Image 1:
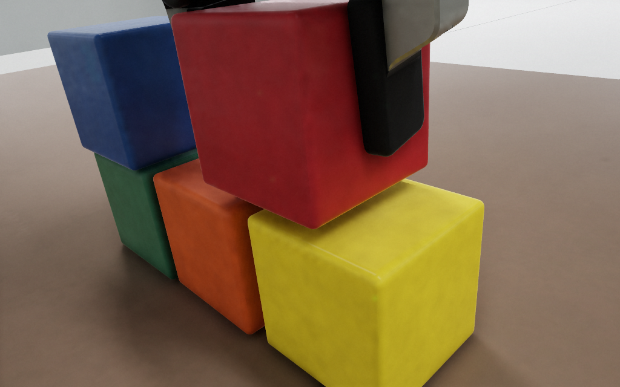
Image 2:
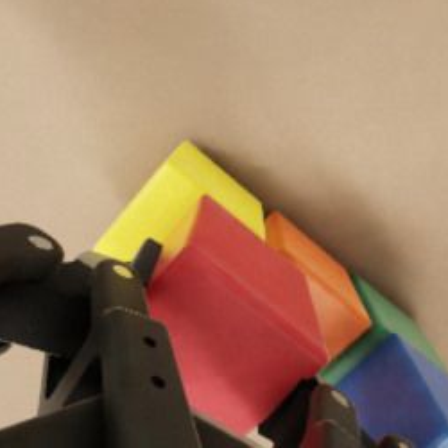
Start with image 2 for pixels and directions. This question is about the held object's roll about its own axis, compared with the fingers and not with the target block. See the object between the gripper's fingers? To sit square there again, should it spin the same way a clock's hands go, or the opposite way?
It should spin the opposite way to a clock's hands, by 8°.

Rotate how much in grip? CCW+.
+8°

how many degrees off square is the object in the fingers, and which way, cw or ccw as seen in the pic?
8° cw

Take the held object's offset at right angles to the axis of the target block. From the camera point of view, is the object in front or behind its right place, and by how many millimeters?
Behind, 6 mm

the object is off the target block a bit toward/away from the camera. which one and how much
away, 6 mm

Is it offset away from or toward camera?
Away

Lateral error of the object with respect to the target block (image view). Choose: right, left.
Right

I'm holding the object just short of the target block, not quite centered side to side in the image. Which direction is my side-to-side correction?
Leftward.

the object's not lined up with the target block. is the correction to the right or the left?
to the left
